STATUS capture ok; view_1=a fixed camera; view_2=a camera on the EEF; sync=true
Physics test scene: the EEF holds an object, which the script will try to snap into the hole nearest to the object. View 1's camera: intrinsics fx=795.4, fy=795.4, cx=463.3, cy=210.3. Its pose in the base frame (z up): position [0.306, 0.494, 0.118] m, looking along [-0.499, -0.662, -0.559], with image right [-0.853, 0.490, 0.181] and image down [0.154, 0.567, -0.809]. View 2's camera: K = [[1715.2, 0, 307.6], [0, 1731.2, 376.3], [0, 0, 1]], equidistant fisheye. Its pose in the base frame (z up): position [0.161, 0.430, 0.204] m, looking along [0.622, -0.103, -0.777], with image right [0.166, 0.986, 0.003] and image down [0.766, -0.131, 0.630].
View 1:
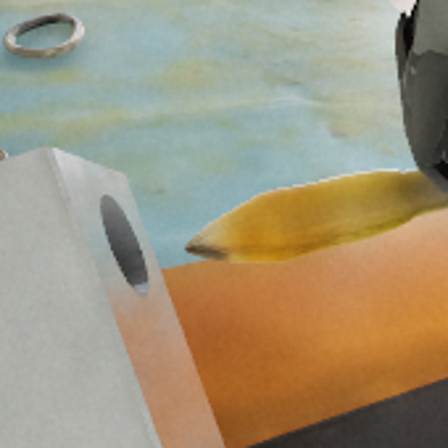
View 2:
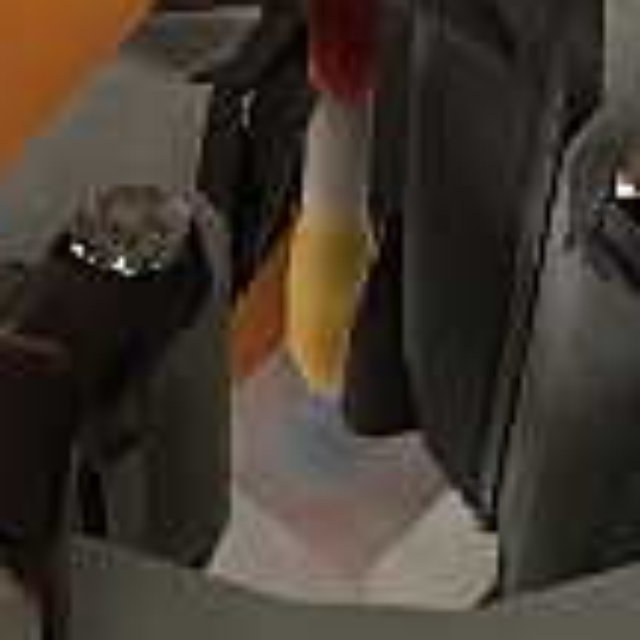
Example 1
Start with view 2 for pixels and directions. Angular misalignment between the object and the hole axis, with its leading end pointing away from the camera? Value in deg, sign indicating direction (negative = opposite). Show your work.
If it were straight, the object would be seen about 29° from end-on
It's seen about 37° from end-on
Its rear end leans 37 - 29 = 8° away from the camera, so its leading end points towards the camera
Final answer: -8
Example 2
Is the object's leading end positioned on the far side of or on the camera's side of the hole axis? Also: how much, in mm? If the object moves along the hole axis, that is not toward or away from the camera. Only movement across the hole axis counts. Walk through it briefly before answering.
View 2: leading end at x=326, y=396, hole at x=324, y=446
View 1: leading end at x=183, y=249, hole at x=125, y=245
Let g be the gap along the axis, d the offset away from view 2's camera, and s the offset to the right in view 2
s ≈ 0.1 mm
In view 2 it looks 5.8 mm out along the axis: 0.46 g + 0.89 d = 5.8
In view 1 it looks 6.1 mm out along the axis: 0.97 g + 0.13 d - 0.2 s = 6.1
Solving: g = 5.8 mm, d = 3.5 mm
Final answer: Far side, 3.5 mm
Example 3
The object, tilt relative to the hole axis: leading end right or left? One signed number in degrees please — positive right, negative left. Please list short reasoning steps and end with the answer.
Leading end at x=326, y=396
50 mm back along its center line: x=344, y=73
If it were straight, that would be at x=335, y=126
The difference has a component of 7.0 px right
At about 10.85 px/mm, that's 7.0 / 10.85 = 0.6 mm
Its rear end leans asin(0.6 / 50) = 1° that way, so its leading end points left
Final answer: -1
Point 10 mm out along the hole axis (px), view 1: x=204, y=217
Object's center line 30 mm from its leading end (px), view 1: x=409, y=196
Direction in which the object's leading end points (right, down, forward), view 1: [-0.95, 0.23, -0.22]
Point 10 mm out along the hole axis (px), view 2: x=325, y=405
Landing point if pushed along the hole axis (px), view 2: x=326, y=420
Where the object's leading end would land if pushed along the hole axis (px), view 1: x=137, y=266
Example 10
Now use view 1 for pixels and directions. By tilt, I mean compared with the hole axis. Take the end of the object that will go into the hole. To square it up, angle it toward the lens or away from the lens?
Away from the lens
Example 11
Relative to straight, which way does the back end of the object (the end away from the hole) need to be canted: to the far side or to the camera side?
Camera side
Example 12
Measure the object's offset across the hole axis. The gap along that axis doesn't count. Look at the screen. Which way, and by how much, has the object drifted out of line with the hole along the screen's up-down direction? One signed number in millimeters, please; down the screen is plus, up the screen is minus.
+2.9 mm
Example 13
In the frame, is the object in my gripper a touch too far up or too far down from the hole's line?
down
